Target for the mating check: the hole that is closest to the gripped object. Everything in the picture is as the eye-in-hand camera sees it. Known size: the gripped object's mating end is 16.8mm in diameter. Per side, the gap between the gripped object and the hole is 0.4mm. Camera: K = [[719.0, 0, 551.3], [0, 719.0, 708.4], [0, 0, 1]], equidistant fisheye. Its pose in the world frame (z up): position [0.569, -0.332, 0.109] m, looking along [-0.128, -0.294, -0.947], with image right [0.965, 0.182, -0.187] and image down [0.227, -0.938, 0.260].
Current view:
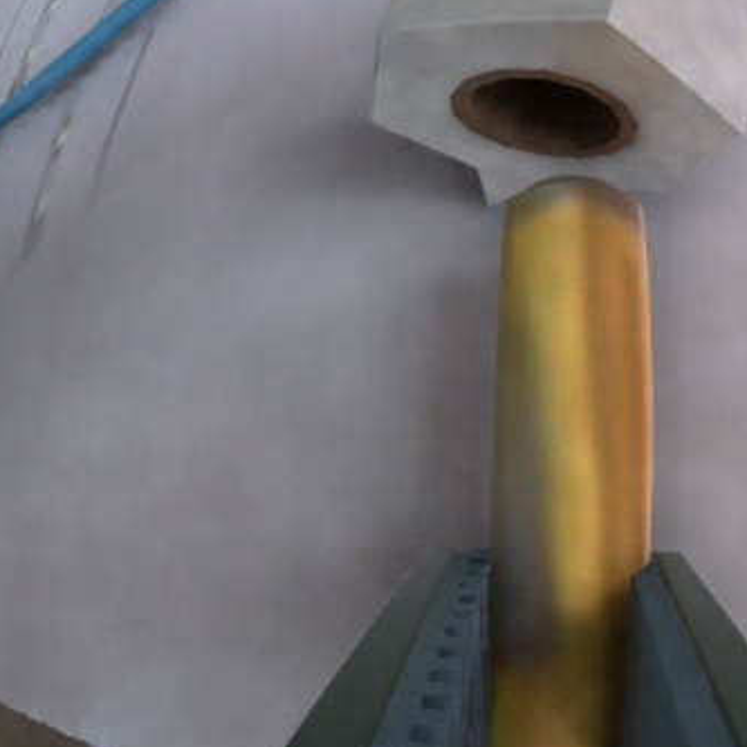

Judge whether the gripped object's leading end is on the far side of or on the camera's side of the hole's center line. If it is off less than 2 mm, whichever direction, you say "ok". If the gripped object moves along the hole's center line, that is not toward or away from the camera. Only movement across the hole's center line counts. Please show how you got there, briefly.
Leading end at (576, 192), hole at (543, 117)
Gap along the axis ≈ 7.3 mm
Pushed straight in, it lands at (588, 142)
Its miss has a component of 16.0 px away from the camera
Scale that way ≈ 3.77 px/mm
Offset = 16.0 / 3.77 = 4.2 mm
Answer: far side
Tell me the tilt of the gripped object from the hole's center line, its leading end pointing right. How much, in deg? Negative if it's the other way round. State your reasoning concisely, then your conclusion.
Leading end at (576, 192)
50 mm back along its center line: (553, 610)
If it were straight, that would be at (498, 602)
The difference has a component of 55.1 px right
At about 8.68 px/mm, that's 55.1 / 8.68 = 6.3 mm
Its back end leans asin(6.3 / 50) = 7° that way, so its leading end points left
Answer: -7
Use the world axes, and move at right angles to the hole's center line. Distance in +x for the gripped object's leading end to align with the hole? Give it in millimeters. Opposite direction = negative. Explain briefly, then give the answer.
Move right ≈ -5.6 mm, along [0.96, 0.00, -0.27]
Move away from the camera ≈ -4.3 mm, along [-0.27, 0.00, -0.96]
x: -5.6 × 0.96 + -4.3 × -0.27 = -4.2 mm
Answer: -4.2
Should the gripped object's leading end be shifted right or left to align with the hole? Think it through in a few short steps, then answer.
Leading end at (576, 192), hole at (543, 117)
Gap along the axis ≈ 7.3 mm
Pushed straight in, it lands at (588, 142)
Its miss has a component of 49.3 px right
Scale that way ≈ 8.77 px/mm
Offset = 49.3 / 8.77 = 5.6 mm
Answer: left
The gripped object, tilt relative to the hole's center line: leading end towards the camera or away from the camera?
away
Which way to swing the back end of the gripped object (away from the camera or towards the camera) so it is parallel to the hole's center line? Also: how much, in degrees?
2 degrees away
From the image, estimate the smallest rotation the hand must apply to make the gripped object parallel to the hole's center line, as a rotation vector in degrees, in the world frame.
[0, 0, -8]
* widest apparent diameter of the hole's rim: 156 px
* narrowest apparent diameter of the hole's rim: 69 px
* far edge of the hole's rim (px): (538, 148)
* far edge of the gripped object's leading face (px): (570, 214)
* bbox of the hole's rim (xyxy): [466, 78, 619, 150]
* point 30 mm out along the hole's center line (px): (491, 355)
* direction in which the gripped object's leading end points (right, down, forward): [0.05, -0.96, -0.28]
